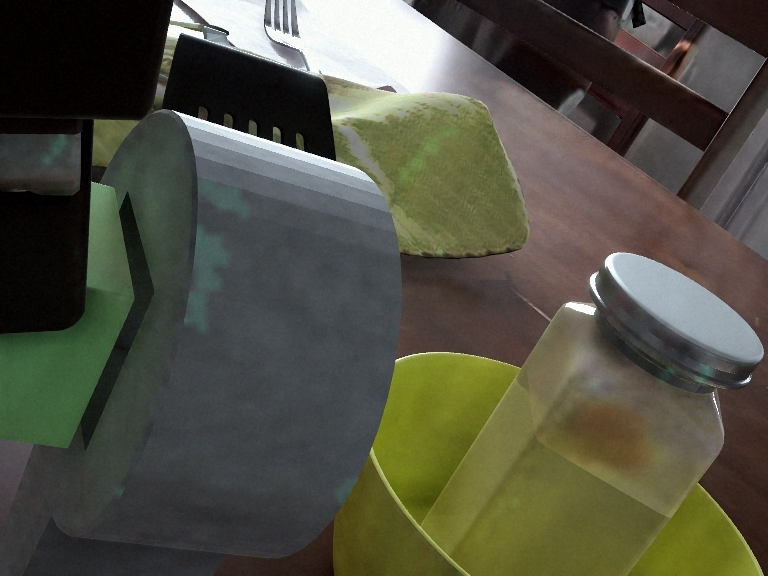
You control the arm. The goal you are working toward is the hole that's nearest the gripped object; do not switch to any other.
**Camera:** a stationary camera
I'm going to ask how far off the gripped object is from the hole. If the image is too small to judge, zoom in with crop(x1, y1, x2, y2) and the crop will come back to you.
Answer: crop(0, 90, 440, 530)
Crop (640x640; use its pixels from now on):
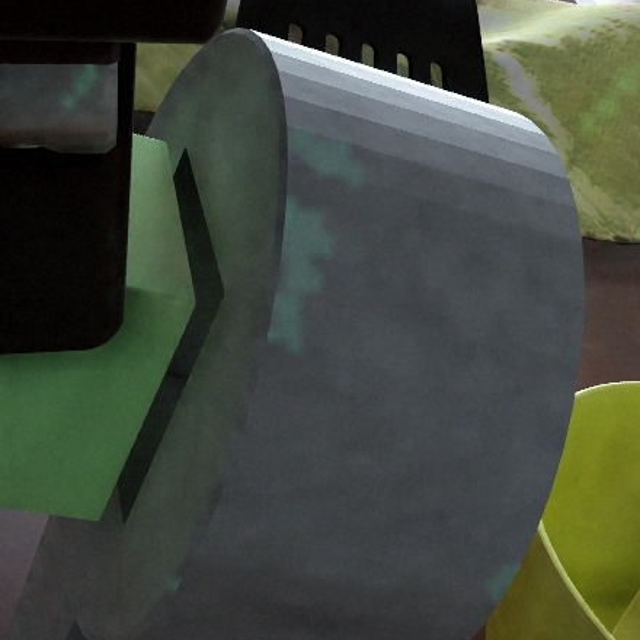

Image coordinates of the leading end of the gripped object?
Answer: [133, 327]

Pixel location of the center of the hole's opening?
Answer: [155, 329]

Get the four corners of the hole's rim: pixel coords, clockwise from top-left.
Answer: [185, 145], [225, 293], [123, 527], [99, 359]

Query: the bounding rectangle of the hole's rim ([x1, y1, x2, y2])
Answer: [99, 145, 225, 527]

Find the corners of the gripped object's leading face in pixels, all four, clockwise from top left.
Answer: [166, 140], [197, 303], [98, 523], [81, 346]

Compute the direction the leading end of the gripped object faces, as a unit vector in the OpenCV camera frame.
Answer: [0.85, 0.21, 0.48]

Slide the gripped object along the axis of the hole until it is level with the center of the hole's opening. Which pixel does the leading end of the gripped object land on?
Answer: [159, 332]

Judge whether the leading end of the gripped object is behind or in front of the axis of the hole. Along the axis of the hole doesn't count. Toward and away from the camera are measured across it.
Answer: In front

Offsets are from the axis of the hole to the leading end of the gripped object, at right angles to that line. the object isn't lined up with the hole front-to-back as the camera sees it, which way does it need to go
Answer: back, away from the camera

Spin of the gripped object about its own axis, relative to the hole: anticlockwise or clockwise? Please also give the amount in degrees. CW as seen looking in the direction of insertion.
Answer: Clockwise, 4°

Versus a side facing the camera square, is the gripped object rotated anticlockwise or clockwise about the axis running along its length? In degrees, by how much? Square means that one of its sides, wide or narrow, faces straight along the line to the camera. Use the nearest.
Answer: Clockwise, 36°

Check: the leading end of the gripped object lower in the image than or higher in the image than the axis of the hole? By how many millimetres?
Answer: Lower, 0.2 mm

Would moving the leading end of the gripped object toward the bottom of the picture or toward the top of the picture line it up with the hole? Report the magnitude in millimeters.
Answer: Up, 0.2 mm
